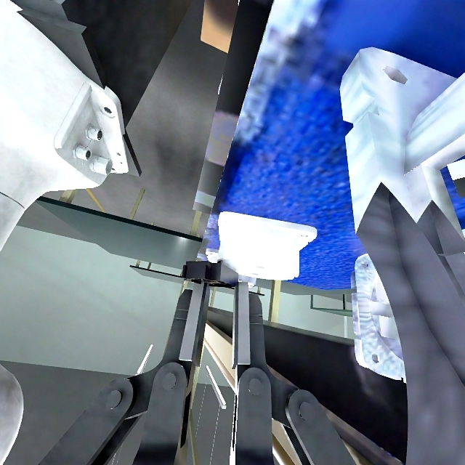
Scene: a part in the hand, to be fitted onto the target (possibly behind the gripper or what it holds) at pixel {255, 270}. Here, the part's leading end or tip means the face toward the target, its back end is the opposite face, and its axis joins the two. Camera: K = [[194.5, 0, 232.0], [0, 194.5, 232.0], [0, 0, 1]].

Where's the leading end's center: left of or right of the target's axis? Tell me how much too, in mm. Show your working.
Leading end at (213, 268), target at (255, 270)
Gap along the axis ≈ 3.2 mm
Pushed straight on, it lands at (214, 262)
Its miss has a component of 42.0 px left
Scale that way ≈ 1.98 px/mm
Offset = 42.0 / 1.98 = 21.2 mm
Answer: left, 21.2 mm
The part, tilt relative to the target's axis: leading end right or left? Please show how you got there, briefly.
Leading end at (213, 268)
10 mm back along its center line: (211, 289)
If it were straight, that would be at (208, 288)
The difference has a component of 2.7 px right
At about 2.09 px/mm, that's 2.7 / 2.09 = 1.3 mm
Its back end leans asin(1.3 / 10) = 7° that way, so its leading end points left
Answer: left
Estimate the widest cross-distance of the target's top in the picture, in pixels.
83 px
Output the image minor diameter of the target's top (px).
17 px
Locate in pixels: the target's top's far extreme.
(251, 277)
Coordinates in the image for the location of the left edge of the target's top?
(215, 263)
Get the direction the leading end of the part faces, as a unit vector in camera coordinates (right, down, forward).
[0.05, -0.94, 0.35]
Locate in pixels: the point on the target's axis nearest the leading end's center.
(254, 277)
